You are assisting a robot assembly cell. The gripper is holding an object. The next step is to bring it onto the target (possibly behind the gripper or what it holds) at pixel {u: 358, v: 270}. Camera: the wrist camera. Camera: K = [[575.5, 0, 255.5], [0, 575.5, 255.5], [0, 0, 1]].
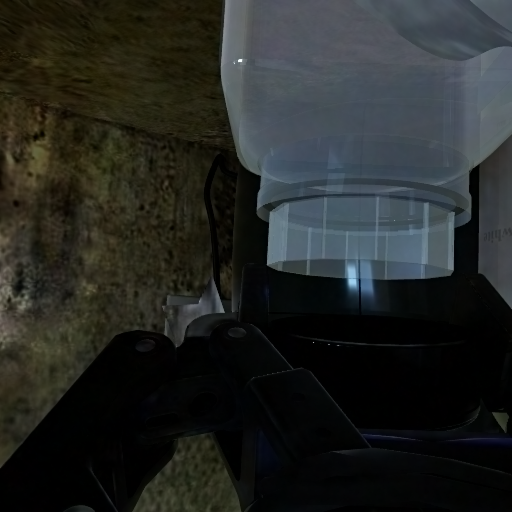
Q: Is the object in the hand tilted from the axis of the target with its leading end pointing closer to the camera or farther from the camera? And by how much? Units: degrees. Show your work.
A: If it were straight, the object would be seen about 89° from end-on
It's seen about 98° from end-on
Its rear end leans 98 - 89 = 9° farther from the camera, so its leading end points closer to the camera
Answer: closer, 9°
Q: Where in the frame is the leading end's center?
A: (369, 327)
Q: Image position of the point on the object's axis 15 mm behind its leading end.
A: (368, 384)
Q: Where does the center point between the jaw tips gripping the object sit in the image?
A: (358, 290)
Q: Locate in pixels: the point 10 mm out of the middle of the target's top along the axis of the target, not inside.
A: (357, 307)
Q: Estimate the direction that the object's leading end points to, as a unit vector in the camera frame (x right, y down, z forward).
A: [0.02, -1.00, -0.02]
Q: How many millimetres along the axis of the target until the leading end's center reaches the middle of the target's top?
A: 15.0 mm
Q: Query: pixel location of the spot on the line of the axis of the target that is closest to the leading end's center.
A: (356, 326)
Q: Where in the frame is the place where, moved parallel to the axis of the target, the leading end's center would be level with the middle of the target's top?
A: (371, 270)
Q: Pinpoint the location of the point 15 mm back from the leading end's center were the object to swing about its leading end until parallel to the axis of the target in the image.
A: (367, 385)
